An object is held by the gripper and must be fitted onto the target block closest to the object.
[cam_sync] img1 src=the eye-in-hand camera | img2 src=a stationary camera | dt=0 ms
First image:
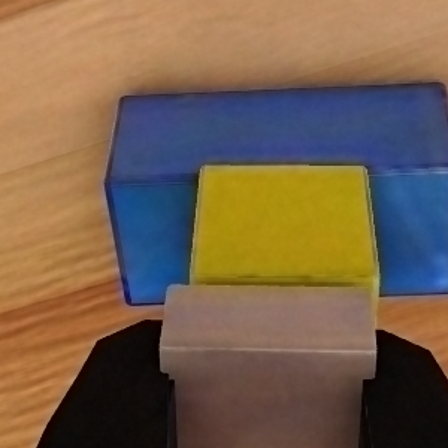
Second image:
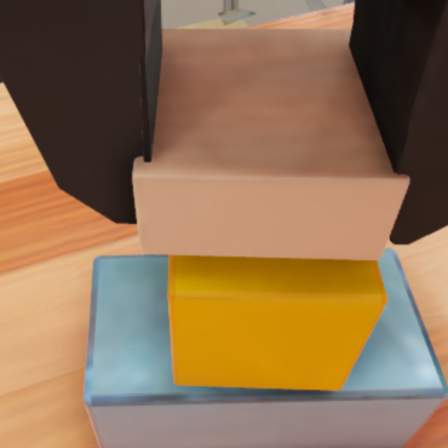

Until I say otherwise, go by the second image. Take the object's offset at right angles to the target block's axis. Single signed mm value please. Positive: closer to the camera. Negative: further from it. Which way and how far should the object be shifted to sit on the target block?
2

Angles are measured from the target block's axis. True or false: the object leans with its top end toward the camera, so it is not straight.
False

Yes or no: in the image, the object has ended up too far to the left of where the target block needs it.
Yes

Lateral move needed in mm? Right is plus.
3 mm
